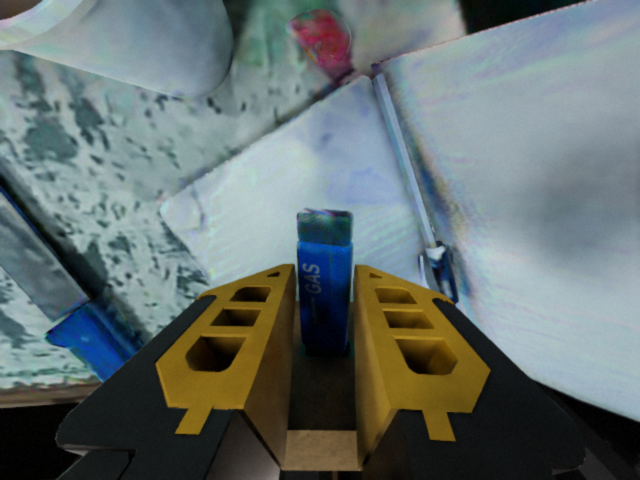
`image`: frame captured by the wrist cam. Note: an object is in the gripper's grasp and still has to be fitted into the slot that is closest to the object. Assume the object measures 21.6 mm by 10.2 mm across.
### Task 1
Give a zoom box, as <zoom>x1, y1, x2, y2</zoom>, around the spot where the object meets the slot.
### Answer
<zoom>200, 120, 450, 370</zoom>
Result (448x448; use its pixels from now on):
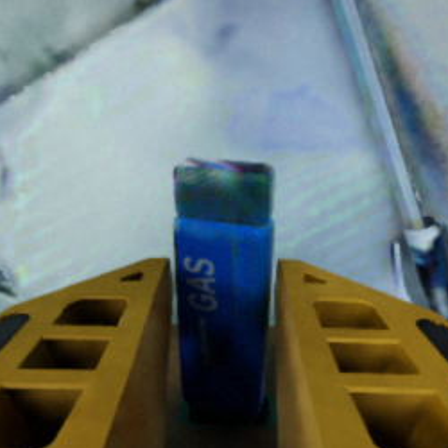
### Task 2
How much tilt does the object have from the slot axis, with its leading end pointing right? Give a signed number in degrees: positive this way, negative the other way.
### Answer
1
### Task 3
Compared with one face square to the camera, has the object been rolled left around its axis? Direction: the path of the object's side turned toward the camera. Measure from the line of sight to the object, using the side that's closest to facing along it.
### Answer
yes
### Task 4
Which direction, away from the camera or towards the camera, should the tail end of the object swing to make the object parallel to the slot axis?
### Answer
away
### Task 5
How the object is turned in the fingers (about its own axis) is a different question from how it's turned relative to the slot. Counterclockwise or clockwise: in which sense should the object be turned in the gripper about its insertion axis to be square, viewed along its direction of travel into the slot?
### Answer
Counterclockwise
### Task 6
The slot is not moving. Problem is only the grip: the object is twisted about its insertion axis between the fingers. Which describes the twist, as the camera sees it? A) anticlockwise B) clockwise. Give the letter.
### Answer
B
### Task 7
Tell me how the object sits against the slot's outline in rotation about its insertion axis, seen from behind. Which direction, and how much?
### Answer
Clockwise, 18 degrees
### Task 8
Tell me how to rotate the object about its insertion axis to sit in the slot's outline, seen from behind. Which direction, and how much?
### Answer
Counterclockwise, 18 degrees
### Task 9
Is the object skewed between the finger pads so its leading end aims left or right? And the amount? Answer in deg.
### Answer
0 degrees
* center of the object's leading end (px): (222, 401)
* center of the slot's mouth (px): (228, 408)
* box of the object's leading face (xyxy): [180, 379, 263, 426]
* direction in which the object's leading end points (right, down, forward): [0.00, 0.91, 0.41]
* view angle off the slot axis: 45 degrees
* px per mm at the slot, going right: 3.7
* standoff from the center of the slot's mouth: 1.9 mm
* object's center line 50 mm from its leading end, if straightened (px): (227, 229)
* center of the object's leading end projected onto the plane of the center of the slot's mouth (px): (222, 407)
